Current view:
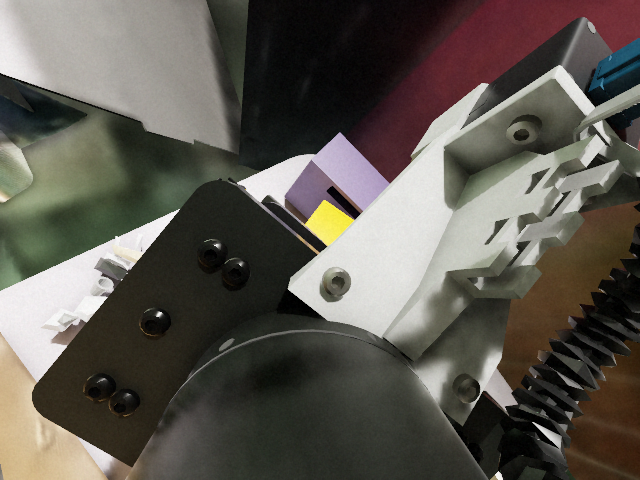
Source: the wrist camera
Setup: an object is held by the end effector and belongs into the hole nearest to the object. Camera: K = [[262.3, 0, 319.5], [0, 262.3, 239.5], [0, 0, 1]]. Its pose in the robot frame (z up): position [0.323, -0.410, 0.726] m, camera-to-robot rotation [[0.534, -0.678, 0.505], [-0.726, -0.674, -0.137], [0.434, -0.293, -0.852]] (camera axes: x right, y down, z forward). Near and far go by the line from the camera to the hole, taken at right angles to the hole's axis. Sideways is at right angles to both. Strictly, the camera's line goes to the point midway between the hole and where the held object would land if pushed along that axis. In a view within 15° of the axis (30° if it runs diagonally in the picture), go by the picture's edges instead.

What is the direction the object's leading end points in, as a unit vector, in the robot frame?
[1.00, 0.05, 0.00]
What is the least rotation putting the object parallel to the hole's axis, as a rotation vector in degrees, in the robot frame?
[0, 0, -3]
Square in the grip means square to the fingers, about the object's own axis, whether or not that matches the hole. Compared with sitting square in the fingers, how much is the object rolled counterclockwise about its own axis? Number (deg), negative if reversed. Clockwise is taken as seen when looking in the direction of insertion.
+12
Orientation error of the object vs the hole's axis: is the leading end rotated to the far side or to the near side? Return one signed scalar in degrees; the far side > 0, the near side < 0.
-1
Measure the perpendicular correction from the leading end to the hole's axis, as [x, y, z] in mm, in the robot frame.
[0.0, 0.0, 0.3]
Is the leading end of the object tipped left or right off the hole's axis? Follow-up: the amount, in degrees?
Left, 3 deg
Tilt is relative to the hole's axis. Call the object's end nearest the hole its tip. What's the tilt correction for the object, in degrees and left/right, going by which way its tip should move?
3° right
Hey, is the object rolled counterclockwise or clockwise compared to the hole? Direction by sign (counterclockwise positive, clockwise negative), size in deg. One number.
+12
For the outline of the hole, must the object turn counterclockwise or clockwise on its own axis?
Clockwise
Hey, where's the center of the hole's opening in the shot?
[350, 209]
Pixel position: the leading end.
[345, 215]
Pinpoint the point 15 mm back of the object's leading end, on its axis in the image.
[335, 229]
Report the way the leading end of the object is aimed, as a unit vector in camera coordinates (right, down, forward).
[0.50, -0.71, 0.50]
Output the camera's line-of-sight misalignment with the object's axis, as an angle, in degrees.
53 deg
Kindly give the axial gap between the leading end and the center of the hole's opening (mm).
7.2 mm
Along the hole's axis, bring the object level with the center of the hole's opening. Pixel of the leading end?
[349, 209]
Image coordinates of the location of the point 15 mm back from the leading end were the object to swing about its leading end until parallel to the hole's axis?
[334, 228]
